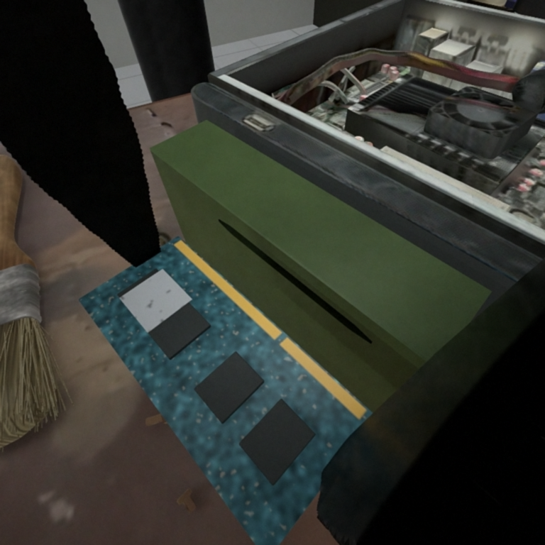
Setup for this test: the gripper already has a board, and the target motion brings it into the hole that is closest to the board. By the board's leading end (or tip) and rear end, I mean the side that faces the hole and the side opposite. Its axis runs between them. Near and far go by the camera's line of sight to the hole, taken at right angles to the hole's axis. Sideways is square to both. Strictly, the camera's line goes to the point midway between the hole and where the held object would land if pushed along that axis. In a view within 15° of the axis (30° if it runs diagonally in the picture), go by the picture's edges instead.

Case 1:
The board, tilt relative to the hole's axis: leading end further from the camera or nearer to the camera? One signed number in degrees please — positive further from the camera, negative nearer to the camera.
1
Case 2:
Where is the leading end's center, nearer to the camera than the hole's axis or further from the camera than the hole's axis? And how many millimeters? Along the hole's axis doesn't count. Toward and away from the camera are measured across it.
19.9 mm nearer
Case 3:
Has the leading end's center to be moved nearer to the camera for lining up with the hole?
No
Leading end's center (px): (258, 309)
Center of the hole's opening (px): (284, 272)
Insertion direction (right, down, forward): [0.71, -0.59, 0.39]
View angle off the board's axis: 73°
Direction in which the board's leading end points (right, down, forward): [0.71, -0.58, 0.40]
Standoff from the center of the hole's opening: 20.9 mm
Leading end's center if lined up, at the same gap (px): (236, 313)
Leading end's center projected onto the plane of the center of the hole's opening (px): (314, 261)
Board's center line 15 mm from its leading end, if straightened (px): (210, 352)
